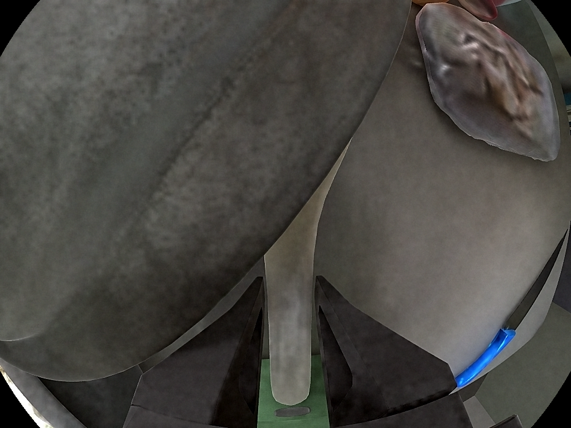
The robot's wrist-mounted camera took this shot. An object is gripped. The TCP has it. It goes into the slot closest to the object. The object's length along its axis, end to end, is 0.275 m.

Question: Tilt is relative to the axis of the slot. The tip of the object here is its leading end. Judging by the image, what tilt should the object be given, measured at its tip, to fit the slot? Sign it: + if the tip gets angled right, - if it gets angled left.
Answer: 3°
